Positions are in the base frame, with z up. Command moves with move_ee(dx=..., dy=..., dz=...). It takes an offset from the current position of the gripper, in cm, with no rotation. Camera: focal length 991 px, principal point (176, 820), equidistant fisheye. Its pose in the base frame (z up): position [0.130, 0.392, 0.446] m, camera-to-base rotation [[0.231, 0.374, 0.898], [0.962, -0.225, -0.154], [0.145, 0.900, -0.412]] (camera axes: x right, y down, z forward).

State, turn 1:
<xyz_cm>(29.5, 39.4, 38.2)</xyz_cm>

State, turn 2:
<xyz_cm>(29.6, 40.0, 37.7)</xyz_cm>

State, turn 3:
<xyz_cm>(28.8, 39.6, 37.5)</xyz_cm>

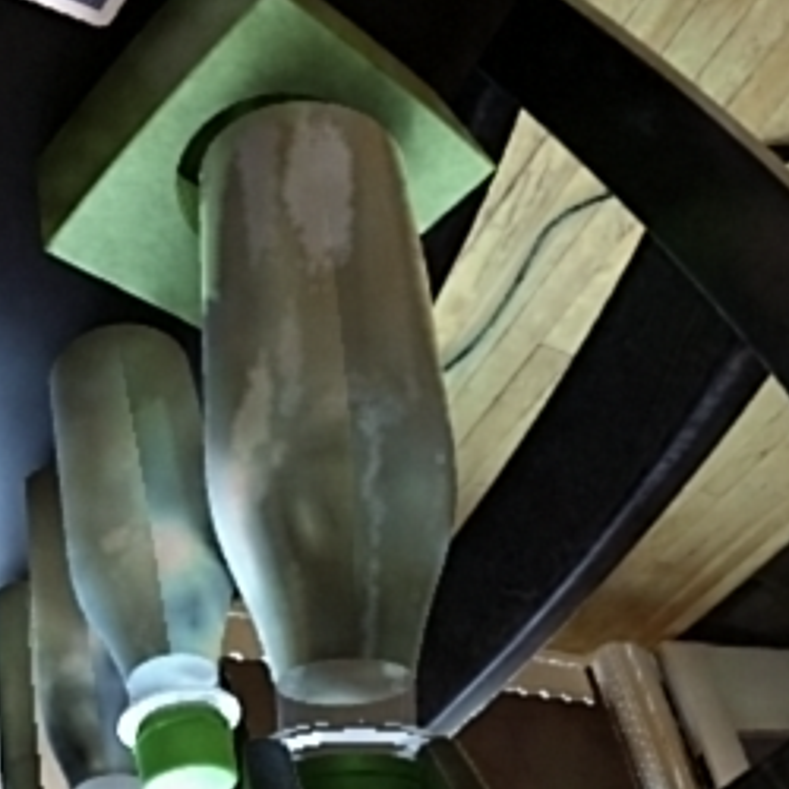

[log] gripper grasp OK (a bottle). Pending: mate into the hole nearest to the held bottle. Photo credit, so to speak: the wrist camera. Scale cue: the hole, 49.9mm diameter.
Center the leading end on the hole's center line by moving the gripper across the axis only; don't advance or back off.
move_ee(dx=0.3, dy=-0.6, dz=0.0)
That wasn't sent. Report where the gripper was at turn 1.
(29.5, 39.4, 38.2)
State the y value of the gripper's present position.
39.6
